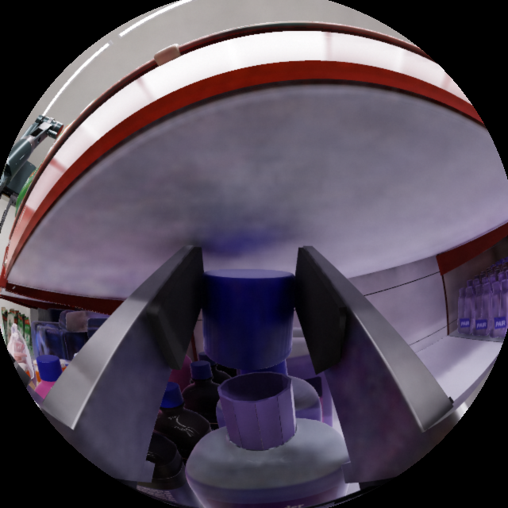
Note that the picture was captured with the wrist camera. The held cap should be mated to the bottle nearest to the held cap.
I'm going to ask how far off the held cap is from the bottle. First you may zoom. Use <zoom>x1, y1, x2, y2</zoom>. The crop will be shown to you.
<zoom>130, 220, 360, 450</zoom>
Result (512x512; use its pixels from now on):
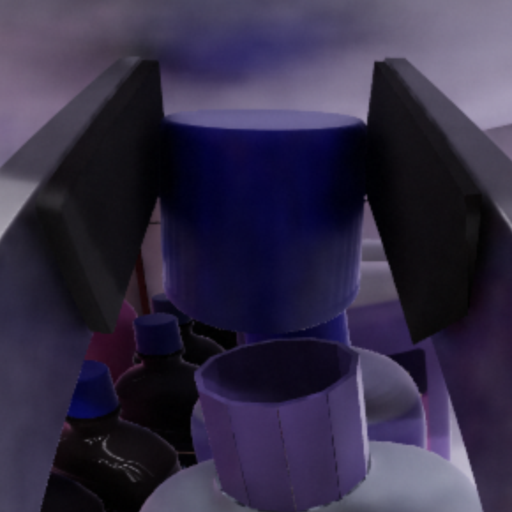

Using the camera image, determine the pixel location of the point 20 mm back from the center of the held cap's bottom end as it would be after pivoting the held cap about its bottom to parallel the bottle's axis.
(248, 182)

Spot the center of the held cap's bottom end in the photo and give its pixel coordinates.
(261, 278)

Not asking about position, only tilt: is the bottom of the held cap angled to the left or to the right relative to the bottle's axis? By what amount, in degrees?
Left, 7°

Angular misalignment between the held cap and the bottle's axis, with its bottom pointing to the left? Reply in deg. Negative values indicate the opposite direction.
7

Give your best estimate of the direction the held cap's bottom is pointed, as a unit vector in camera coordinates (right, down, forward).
[-0.02, 1.00, 0.00]

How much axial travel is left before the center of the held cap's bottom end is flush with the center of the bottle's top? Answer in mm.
19.0 mm

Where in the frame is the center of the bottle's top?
(275, 367)

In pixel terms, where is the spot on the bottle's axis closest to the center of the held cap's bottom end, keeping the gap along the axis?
(262, 281)

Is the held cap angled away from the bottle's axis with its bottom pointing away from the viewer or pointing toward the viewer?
Away

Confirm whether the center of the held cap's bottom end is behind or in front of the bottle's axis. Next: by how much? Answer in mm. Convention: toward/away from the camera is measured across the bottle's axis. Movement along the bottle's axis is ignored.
Behind, 3.2 mm

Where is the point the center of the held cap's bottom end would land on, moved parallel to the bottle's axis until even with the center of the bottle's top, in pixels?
(273, 361)

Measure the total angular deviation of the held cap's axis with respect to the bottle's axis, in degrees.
18°
